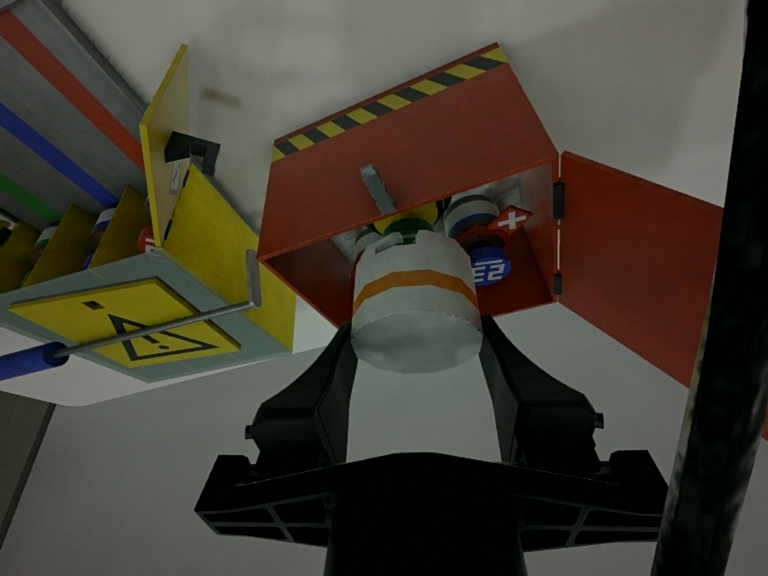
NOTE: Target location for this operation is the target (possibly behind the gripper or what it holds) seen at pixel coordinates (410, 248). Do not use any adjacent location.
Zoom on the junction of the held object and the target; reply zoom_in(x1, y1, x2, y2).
zoom_in(320, 180, 540, 400)
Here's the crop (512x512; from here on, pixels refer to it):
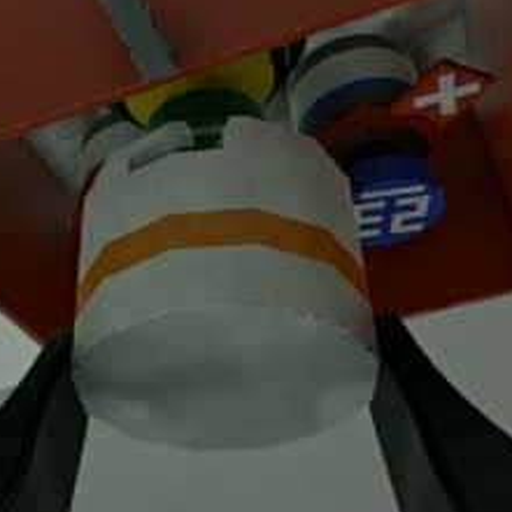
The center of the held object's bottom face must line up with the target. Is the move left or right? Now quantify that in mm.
0.2 mm right
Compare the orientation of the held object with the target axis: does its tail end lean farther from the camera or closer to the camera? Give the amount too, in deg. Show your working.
Leading end at (216, 210)
30 mm back along its center line: (221, 314)
If it were straight, that would be at (232, 318)
The difference has a component of 4.5 px closer to the camera
At about 2.19 px/mm, that's 4.5 / 2.19 = 2.1 mm
Its tail end leans asin(2.1 / 30) = 4° that way, so its leading end points farther from the camera
Answer: 4° closer
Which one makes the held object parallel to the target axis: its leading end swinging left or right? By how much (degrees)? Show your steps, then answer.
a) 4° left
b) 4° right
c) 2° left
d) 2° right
Leading end at (216, 210)
30 mm back along its center line: (221, 314)
If it were straight, that would be at (232, 318)
The difference has a component of 10.4 px left
At about 4.51 px/mm, that's 10.4 / 4.51 = 2.3 mm
Its tail end leans asin(2.3 / 30) = 4° that way, so its leading end points right
Answer: a
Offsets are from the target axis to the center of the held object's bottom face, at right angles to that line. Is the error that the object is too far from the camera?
No
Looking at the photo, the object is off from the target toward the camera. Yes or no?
Yes
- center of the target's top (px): (209, 159)
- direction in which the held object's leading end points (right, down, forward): [0.01, -0.80, 0.61]
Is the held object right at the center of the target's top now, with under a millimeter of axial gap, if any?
no
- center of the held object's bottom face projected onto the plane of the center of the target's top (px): (206, 147)
